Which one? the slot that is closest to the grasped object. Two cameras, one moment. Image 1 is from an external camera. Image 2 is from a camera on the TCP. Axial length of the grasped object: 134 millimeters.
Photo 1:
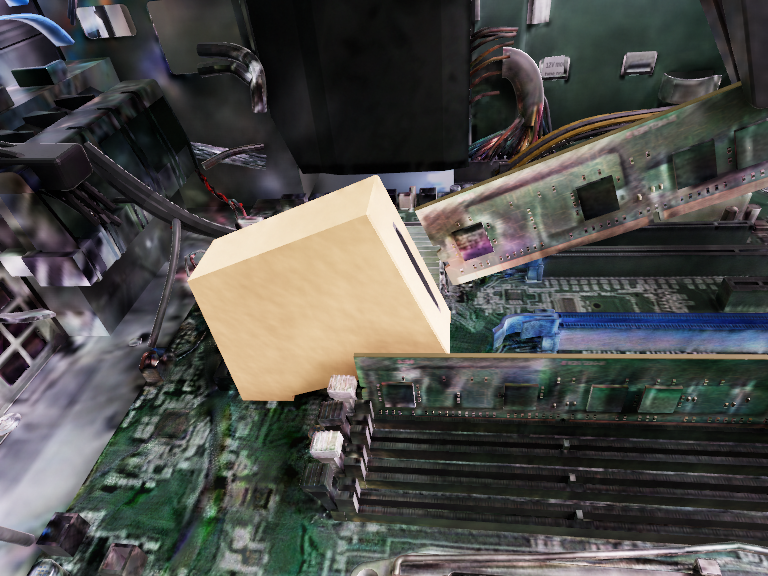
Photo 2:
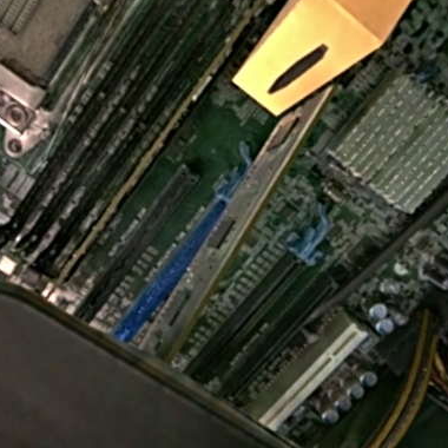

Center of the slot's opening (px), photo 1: (418, 270)
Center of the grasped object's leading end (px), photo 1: (434, 249)
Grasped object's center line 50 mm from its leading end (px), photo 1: (604, 189)
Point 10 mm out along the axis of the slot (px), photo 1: (450, 260)
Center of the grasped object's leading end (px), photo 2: (306, 104)
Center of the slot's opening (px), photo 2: (293, 73)
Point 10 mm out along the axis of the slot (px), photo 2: (275, 99)
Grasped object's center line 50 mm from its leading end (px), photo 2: (220, 244)
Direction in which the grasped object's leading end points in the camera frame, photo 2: [0.53, -0.83, 0.15]
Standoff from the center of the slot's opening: 4.8 mm
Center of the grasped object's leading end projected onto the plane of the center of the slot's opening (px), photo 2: (314, 92)
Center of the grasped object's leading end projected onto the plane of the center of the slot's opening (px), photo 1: (420, 253)
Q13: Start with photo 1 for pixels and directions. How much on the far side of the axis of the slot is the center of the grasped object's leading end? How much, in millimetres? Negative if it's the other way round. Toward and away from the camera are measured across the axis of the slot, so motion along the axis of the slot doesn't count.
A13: 7.6
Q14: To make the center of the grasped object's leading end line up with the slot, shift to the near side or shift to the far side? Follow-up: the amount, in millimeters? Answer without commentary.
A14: Near side, 7.6 mm
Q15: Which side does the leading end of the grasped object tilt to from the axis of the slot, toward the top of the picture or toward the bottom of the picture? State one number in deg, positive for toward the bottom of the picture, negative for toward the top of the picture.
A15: 1
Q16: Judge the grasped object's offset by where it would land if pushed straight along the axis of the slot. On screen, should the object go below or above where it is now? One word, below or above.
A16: below
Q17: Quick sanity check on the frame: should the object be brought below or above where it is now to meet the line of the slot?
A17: Below
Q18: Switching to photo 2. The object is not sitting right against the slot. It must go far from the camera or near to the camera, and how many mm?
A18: Near to the camera, by 2.3 mm.
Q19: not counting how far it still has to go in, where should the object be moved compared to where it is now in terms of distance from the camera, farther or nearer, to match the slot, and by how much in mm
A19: nearer, 2.3 mm
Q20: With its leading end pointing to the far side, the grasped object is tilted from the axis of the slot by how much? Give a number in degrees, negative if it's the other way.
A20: 0
